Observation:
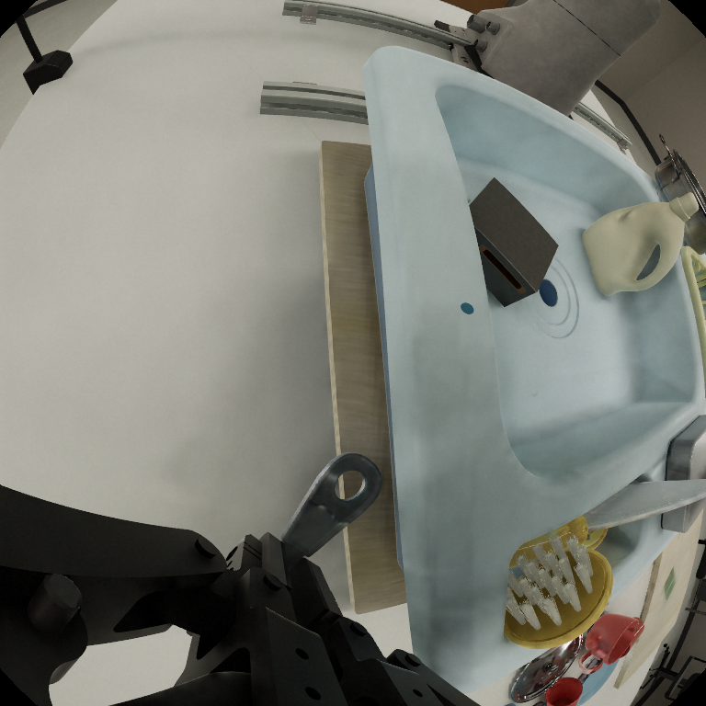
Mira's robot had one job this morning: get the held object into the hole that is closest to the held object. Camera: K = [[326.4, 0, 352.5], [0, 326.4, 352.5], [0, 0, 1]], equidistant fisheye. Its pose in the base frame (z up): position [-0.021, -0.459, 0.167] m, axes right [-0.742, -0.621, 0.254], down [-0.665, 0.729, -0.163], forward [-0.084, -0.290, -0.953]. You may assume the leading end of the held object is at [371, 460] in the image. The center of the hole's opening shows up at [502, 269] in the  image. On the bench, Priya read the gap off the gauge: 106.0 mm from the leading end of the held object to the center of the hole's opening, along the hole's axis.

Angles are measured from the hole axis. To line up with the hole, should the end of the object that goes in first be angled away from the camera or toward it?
toward
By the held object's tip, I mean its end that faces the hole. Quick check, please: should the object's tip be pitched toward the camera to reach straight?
Yes
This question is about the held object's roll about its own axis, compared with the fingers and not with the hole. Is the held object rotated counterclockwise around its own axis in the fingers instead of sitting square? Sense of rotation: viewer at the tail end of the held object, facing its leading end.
no
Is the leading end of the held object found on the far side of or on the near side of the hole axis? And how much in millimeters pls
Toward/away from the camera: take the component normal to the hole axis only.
7.7 mm to the far side
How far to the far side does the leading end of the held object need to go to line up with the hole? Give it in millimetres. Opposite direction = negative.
-7.7
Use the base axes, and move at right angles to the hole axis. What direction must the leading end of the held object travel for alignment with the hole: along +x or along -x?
+x
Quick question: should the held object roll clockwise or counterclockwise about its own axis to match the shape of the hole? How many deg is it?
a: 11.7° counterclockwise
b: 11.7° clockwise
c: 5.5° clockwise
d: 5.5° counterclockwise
a
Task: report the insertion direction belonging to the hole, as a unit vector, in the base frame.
[0.00, -1.00, 0.00]
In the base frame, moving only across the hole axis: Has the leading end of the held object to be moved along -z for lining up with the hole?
no
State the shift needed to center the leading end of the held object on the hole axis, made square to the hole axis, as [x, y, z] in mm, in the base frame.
[3.3, 0.0, 7.0]
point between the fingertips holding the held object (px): [276, 575]
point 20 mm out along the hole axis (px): [486, 296]
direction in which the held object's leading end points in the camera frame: [0.62, -0.69, 0.36]
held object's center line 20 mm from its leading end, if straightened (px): [337, 501]
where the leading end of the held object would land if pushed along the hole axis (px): [498, 279]
